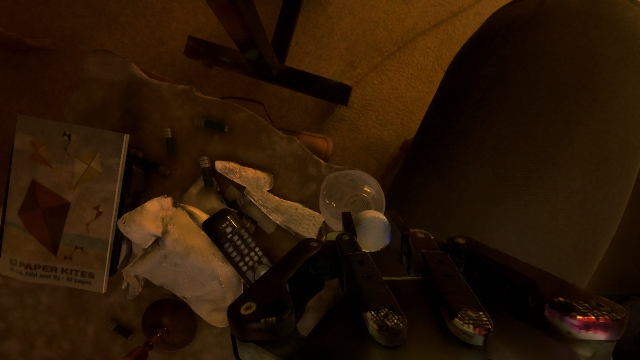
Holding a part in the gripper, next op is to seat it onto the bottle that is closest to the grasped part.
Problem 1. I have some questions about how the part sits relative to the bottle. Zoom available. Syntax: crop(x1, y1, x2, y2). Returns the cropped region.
crop(320, 160, 420, 260)
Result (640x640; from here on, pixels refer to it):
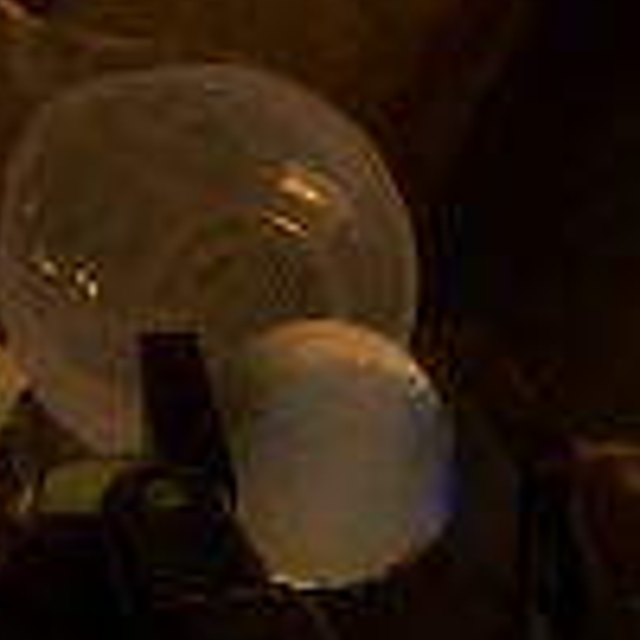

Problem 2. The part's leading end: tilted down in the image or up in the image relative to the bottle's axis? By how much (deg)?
up, 13 degrees

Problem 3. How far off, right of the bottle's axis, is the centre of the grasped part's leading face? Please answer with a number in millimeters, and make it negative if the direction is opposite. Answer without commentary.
5

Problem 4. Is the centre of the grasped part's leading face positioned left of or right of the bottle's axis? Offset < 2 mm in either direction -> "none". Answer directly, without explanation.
right
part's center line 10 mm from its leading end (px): [332, 477]
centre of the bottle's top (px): [257, 327]

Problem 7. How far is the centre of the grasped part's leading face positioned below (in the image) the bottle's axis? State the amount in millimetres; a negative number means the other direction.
11

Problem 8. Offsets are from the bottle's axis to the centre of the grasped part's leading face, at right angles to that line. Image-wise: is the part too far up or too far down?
Too far down

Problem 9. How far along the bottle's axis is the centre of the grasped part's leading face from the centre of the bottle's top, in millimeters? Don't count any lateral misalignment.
Unclear when looking along the axis: probably 0 to 13 mm. A look from the side would settle it.
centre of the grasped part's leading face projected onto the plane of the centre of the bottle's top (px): [298, 415]
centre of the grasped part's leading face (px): [315, 435]
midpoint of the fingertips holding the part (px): [307, 404]
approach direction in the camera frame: [0.00, -0.04, 1.00]
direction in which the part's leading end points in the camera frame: [0.02, -0.26, 0.97]
